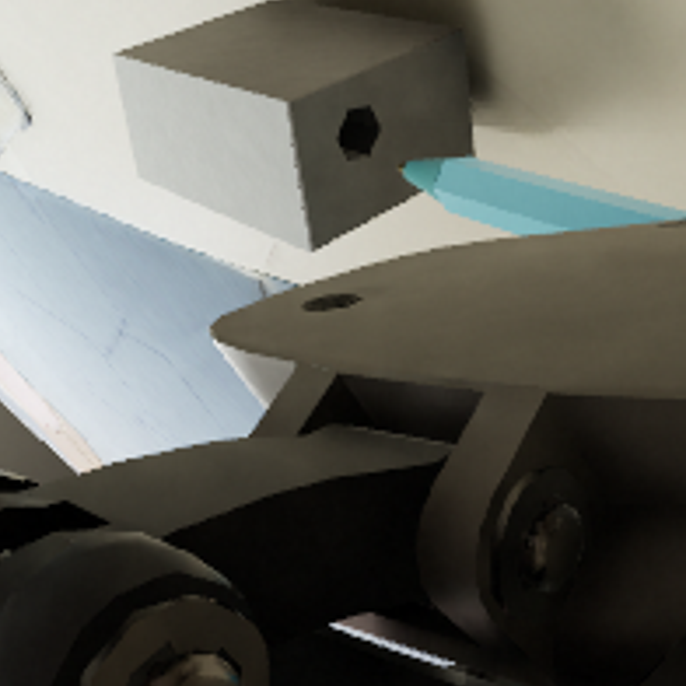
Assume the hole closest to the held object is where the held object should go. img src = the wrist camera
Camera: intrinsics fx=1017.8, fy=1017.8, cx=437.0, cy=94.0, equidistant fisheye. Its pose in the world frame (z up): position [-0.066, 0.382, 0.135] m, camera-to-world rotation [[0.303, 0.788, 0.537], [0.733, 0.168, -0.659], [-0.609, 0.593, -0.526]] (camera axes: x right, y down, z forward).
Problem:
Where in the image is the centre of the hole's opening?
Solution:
[359, 133]
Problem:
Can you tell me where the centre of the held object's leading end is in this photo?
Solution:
[398, 166]
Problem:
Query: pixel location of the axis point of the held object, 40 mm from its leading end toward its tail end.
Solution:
[595, 223]
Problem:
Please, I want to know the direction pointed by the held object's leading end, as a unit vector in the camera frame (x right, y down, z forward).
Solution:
[-0.59, -0.11, 0.80]
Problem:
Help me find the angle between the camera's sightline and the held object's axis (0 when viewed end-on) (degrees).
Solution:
36 degrees
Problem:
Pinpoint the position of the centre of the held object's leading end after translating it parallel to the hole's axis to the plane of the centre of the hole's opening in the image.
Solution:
[345, 150]
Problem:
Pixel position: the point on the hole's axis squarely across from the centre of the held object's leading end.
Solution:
[412, 148]
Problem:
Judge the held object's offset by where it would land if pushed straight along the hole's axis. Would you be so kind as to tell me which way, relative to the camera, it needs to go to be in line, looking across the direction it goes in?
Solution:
Away from the camera
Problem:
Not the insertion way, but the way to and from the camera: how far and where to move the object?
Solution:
2 mm farther from the camera
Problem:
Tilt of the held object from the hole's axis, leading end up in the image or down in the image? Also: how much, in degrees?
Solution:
0 degrees
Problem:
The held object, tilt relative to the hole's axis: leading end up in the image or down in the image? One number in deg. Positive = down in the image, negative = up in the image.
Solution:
0
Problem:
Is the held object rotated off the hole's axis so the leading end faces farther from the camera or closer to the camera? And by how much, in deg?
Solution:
Farther, 12 degrees
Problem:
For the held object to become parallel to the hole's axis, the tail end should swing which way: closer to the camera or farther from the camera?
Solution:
Farther
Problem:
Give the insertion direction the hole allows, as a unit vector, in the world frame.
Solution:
[0.00, -1.00, 0.00]
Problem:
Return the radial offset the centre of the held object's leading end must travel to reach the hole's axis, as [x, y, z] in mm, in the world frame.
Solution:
[-0.6, 0.0, -3.5]
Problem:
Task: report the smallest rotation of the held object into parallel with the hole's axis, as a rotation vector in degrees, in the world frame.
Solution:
[-7, 0, -9]
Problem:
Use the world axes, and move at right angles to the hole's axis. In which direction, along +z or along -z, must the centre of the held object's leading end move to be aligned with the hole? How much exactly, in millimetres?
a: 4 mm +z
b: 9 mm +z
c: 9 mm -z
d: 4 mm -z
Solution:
d
